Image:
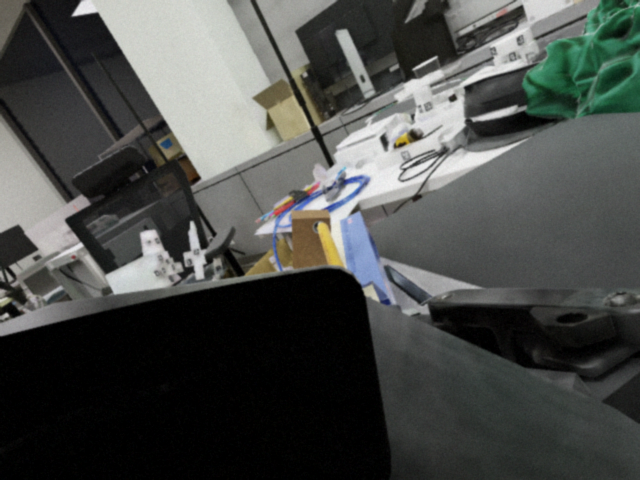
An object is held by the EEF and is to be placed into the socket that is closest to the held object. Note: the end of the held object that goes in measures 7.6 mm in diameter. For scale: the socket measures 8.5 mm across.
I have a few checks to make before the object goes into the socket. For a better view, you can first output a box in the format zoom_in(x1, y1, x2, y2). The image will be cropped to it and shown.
zoom_in(270, 170, 370, 270)
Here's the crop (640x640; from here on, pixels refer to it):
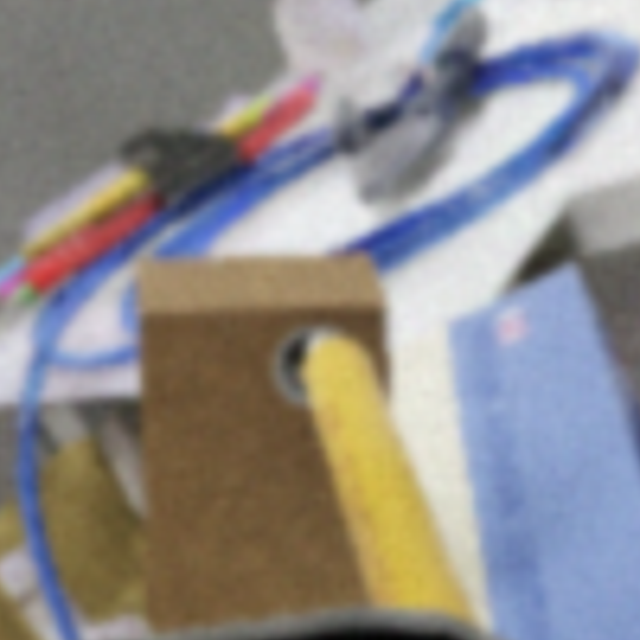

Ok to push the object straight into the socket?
No. Move the object 2 mm left and 7 mm to the far side. Then guide it straight in.
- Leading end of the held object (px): [328, 346]
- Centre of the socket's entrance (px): [315, 366]
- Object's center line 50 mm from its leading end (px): [370, 465]
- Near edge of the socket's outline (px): [306, 334]
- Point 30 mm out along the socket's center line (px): [335, 438]
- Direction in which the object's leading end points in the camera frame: [-0.08, -0.27, 0.96]

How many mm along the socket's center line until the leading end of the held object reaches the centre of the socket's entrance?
Unclear from this far: probably 0 to 27 mm. A closer look would settle it.
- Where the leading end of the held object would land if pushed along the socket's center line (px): [317, 309]
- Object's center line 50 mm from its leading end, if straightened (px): [367, 479]
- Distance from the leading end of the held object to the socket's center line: 7 mm
